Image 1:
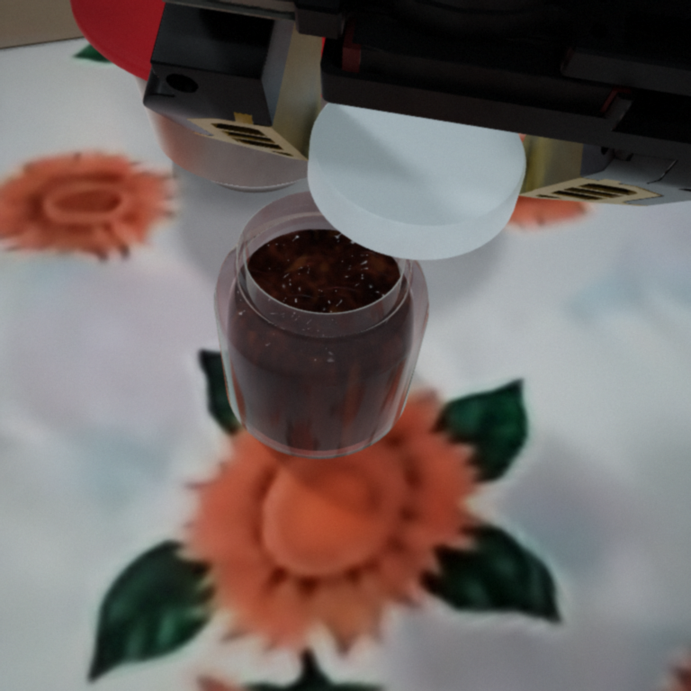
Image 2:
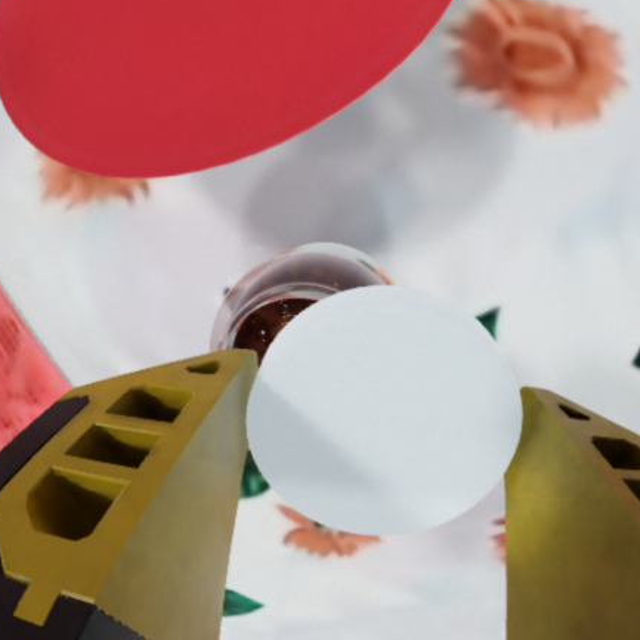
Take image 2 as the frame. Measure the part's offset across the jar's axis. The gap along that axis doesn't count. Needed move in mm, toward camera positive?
-7.7 mm

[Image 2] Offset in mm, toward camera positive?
7.7 mm

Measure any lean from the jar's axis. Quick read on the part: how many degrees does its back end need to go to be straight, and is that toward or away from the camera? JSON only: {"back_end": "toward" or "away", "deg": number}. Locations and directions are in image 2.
{"back_end": "toward", "deg": 5}

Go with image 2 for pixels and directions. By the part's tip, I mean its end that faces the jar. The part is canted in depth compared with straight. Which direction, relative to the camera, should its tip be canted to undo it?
Away from the camera

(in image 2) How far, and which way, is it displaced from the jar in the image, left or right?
21.4 mm right

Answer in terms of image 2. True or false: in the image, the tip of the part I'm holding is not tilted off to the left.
False

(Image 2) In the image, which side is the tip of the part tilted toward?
Left

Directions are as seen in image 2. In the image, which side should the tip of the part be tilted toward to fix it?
Right
